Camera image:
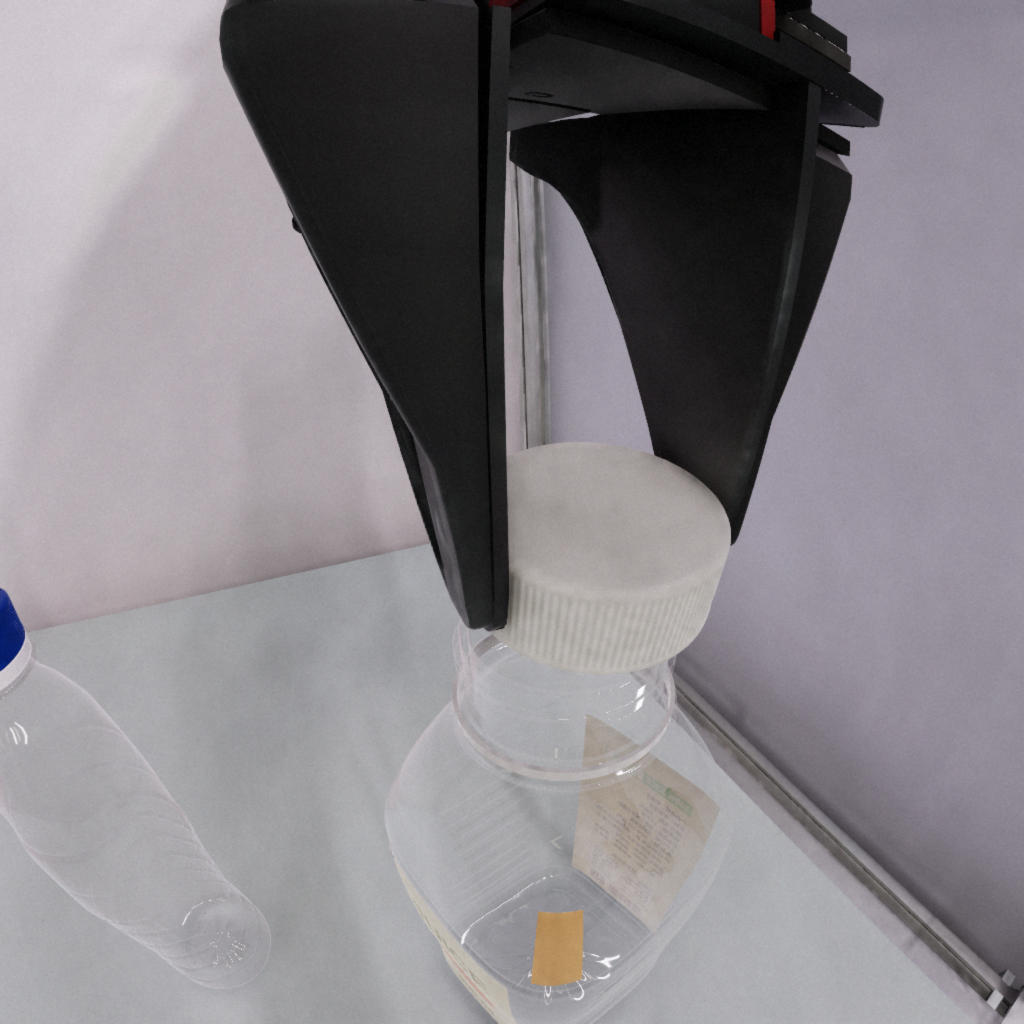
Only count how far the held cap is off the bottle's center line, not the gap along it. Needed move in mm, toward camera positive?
4.6 mm

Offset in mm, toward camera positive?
-4.6 mm

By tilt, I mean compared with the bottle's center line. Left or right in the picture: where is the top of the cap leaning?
Right

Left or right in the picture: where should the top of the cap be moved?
Left

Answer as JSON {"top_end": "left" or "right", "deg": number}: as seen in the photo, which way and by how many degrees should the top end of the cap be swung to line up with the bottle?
{"top_end": "left", "deg": 4.7}

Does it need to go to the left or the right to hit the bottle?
left

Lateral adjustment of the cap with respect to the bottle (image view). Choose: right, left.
Left

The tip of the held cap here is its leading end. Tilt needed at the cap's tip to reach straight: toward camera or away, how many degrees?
Toward, 9.2°

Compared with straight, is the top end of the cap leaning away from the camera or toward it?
Toward

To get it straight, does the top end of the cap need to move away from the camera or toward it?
Away
